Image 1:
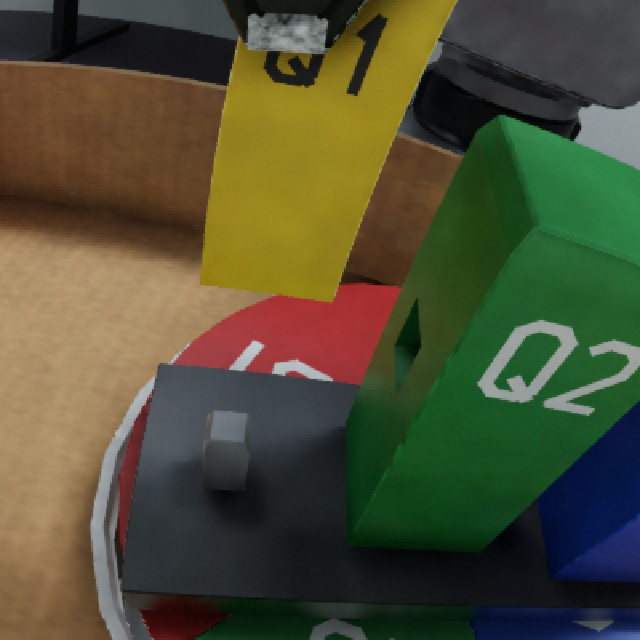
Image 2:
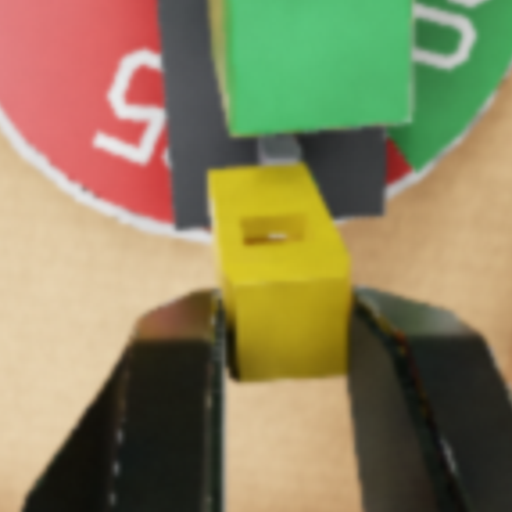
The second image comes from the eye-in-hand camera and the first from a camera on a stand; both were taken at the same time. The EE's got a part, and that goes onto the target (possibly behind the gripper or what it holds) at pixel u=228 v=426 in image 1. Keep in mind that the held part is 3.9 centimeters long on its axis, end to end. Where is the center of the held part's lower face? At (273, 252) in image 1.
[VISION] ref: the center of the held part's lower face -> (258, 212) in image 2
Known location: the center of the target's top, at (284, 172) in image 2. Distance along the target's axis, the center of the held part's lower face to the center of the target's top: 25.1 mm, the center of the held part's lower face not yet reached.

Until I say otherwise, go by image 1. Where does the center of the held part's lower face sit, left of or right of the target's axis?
right
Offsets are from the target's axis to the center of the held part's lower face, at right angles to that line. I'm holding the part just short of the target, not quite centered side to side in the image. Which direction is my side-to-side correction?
Leftward.
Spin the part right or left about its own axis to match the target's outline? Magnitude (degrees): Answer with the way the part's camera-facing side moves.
0.1 degrees right
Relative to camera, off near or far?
Far
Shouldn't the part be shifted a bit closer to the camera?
Yes
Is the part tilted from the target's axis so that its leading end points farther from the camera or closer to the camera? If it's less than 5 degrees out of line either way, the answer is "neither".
neither
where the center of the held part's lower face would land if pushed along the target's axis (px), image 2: (246, 162)
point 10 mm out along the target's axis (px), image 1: (233, 379)
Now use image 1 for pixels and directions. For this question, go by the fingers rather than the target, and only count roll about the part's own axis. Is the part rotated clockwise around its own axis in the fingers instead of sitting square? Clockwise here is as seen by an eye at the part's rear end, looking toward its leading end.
no
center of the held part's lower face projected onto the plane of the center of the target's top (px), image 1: (249, 389)
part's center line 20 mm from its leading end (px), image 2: (273, 264)
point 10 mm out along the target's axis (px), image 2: (291, 191)
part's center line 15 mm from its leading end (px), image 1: (303, 135)
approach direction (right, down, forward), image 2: [0.02, -0.38, 0.92]
